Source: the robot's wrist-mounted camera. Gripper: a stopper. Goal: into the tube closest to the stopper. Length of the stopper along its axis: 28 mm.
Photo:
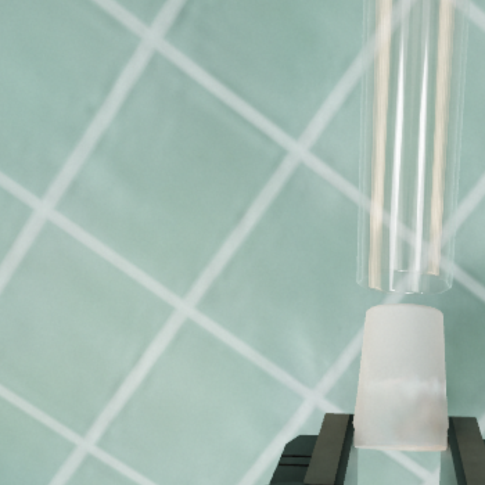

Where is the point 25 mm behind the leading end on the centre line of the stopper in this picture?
(400, 433)
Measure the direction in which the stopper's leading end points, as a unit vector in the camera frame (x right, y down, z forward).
[0.03, -0.98, 0.19]
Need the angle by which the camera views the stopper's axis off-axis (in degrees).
77°
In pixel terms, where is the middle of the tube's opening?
(404, 283)
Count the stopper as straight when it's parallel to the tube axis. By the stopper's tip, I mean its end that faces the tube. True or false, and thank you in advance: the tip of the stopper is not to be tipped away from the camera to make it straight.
True
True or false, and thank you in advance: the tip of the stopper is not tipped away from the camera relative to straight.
False
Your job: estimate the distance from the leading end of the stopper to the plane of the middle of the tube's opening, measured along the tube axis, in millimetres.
5.2 mm
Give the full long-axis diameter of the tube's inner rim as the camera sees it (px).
87 px
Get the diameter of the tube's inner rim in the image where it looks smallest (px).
21 px
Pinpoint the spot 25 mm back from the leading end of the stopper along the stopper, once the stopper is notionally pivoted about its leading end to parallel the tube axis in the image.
(399, 422)
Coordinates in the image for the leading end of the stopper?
(404, 311)
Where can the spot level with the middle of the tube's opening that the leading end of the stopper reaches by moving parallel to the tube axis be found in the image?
(405, 287)
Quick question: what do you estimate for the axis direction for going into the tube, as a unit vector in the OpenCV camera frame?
[0.04, -0.95, -0.31]
